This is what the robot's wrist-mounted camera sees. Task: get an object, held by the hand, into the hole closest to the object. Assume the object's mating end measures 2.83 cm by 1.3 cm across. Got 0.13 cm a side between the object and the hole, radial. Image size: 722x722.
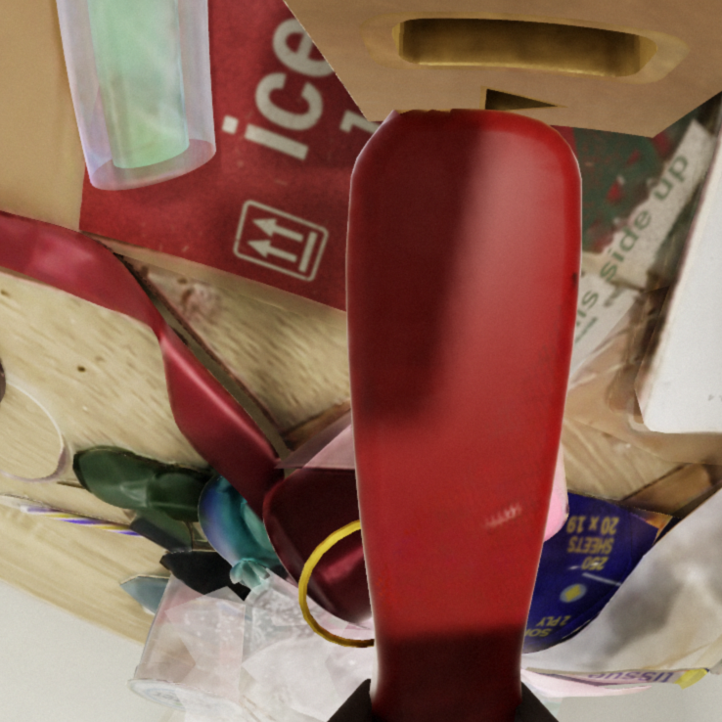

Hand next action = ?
Tilt the object's back end 5° nearer to the camera, pivoting on its leading end. Turn it 11° anticlockwise, as seen from its back end. Shift the object 6.7 mm to the right. Then push it straight in.
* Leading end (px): (466, 112)
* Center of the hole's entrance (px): (523, 46)
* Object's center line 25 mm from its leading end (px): (459, 308)
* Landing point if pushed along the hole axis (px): (468, 44)
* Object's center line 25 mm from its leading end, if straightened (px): (461, 310)
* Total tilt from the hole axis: 5°
